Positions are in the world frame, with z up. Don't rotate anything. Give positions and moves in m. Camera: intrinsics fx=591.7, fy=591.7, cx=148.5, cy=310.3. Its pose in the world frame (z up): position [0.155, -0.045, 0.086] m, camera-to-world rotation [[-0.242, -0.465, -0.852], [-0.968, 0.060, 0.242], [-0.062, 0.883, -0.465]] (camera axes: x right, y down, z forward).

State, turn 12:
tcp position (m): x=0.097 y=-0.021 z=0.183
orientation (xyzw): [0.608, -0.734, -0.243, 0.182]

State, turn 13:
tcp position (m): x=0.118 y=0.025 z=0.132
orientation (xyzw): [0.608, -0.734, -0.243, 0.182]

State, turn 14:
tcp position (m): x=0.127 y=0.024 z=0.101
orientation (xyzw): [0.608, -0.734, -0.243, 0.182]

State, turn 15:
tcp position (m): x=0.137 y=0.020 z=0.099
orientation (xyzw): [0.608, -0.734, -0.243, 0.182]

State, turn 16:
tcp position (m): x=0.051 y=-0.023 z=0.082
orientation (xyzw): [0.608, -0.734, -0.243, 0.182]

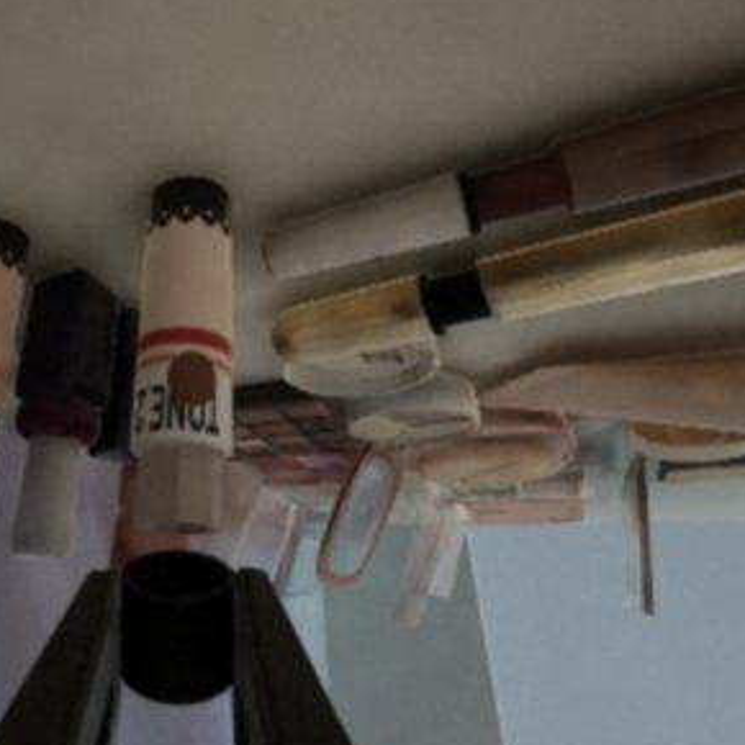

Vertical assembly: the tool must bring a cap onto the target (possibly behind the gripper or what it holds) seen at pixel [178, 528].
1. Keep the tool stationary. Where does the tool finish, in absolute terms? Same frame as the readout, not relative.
x=0.051 y=-0.023 z=0.082
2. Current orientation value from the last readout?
[0.608, -0.734, -0.243, 0.182]
